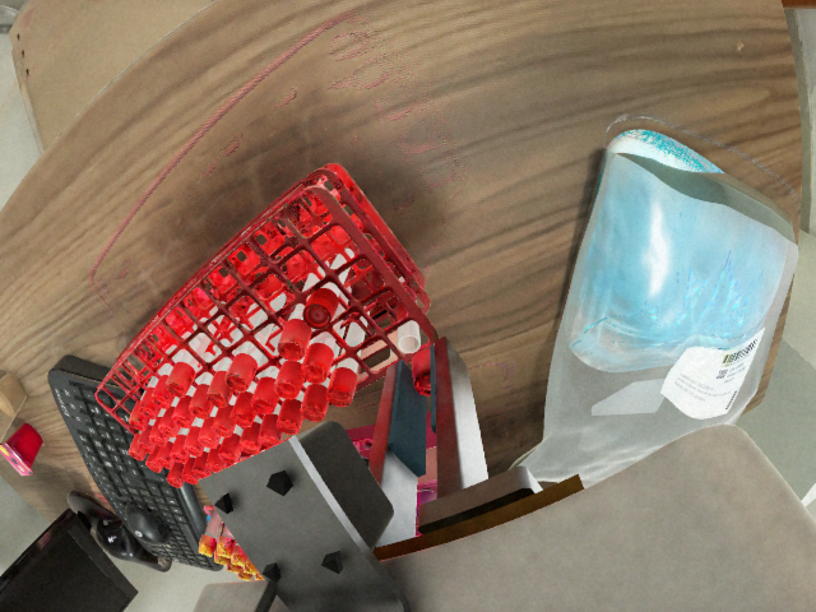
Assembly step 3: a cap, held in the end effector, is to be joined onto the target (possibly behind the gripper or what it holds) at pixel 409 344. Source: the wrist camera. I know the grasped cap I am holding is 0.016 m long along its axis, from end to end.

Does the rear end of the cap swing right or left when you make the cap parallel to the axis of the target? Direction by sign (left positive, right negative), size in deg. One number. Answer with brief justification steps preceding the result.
Leading end at (427, 361)
10 mm back along its center line: (428, 375)
If it were straight, that would be at (428, 375)
The difference has a component of 0.3 px left
At about 2.26 px/mm, that's 0.3 / 2.26 = 0.1 mm
Its rear end leans asin(0.1 / 10) = 1° that way, so its leading end points right
Final answer: -1
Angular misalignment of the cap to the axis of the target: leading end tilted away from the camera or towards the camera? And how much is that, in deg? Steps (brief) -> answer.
Leading end at (427, 361)
10 mm back along its center line: (428, 375)
If it were straight, that would be at (428, 375)
The difference has a component of 0.5 px away from the camera
At about 1.73 px/mm, that's 0.5 / 1.73 = 0.3 mm
Its rear end leans asin(0.3 / 10) = 2° that way, so its leading end points towards the camera
Final answer: Towards, 2 degrees
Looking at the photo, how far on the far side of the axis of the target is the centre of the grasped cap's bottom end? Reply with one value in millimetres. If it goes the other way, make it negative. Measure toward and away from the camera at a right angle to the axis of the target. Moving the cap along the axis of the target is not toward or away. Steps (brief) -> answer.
Leading end at (427, 361), target at (409, 344)
Gap along the axis ≈ 13.1 mm
Pushed straight on, it lands at (424, 345)
Its miss has a component of 2.8 px away from the camera
Scale that way ≈ 1.66 px/mm
Offset = 2.8 / 1.66 = 1.7 mm
Final answer: 1.7
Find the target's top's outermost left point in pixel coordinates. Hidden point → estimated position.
(397, 345)
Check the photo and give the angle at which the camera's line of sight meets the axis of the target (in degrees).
35 degrees
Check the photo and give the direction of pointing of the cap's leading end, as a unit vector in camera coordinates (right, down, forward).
[-0.03, -0.51, 0.86]
